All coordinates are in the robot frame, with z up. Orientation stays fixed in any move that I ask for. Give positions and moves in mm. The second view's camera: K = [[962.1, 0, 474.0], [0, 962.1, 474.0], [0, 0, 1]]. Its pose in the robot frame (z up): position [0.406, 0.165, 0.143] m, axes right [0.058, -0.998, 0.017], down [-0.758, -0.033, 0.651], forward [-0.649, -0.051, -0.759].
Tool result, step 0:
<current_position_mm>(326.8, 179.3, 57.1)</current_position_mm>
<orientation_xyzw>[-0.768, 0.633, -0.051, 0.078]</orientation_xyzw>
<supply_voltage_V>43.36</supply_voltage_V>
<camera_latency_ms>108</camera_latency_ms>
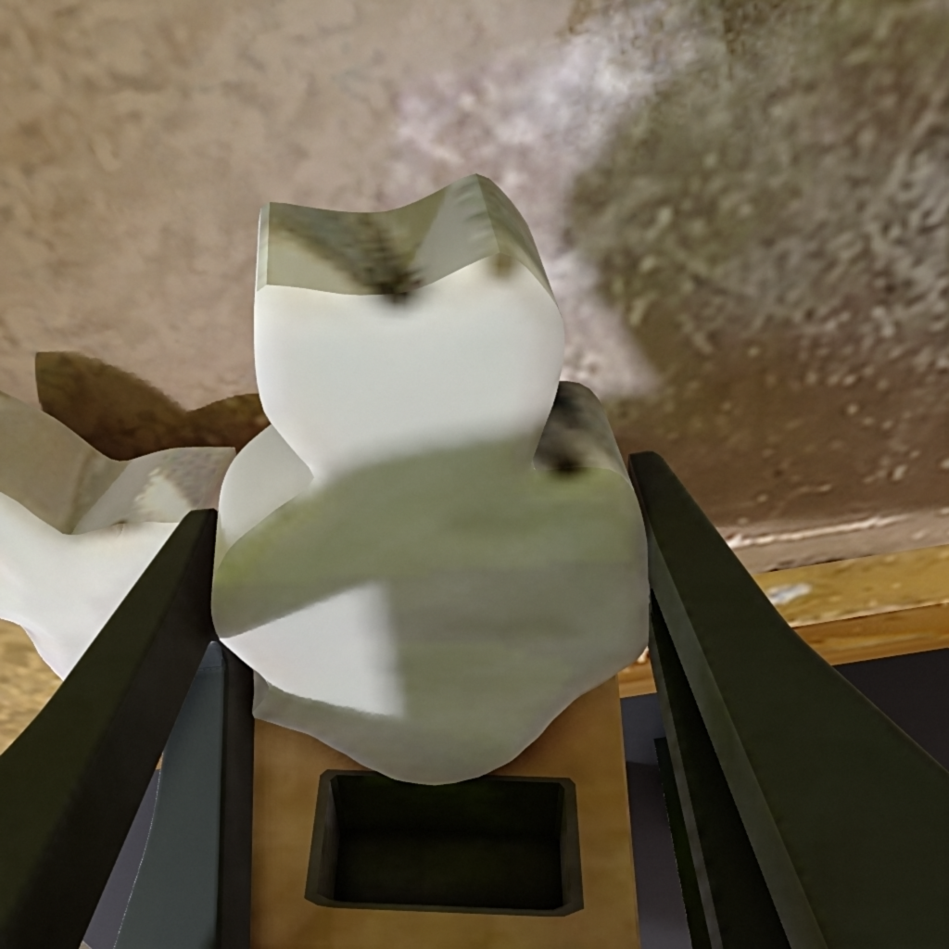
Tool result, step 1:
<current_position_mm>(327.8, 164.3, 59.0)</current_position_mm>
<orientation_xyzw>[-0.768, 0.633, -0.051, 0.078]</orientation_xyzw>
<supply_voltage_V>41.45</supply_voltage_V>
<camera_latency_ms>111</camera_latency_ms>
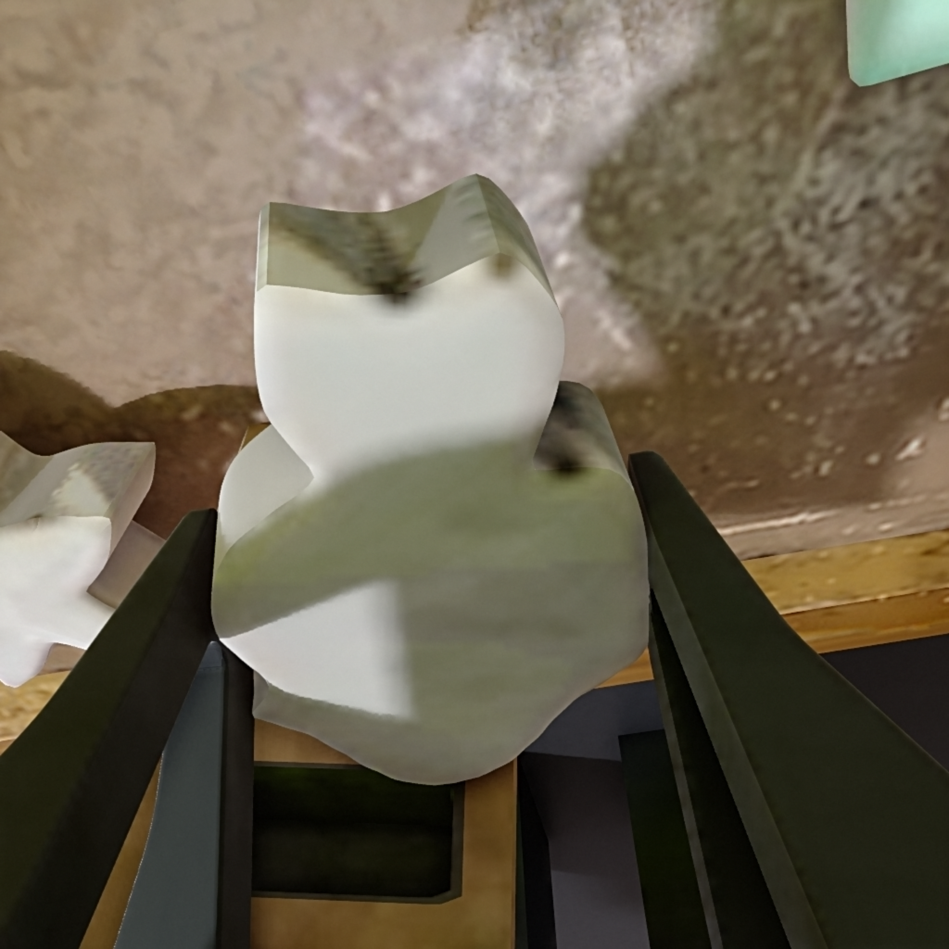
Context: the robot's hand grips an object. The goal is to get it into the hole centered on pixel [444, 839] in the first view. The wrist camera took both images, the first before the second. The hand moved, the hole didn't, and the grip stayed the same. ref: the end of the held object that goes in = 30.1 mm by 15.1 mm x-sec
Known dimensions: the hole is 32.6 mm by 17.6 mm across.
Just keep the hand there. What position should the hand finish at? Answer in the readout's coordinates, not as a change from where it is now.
(327.8, 164.3, 59.0)
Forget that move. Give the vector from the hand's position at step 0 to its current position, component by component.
(1.0, -15.0, 1.9)
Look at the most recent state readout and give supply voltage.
41.45 V
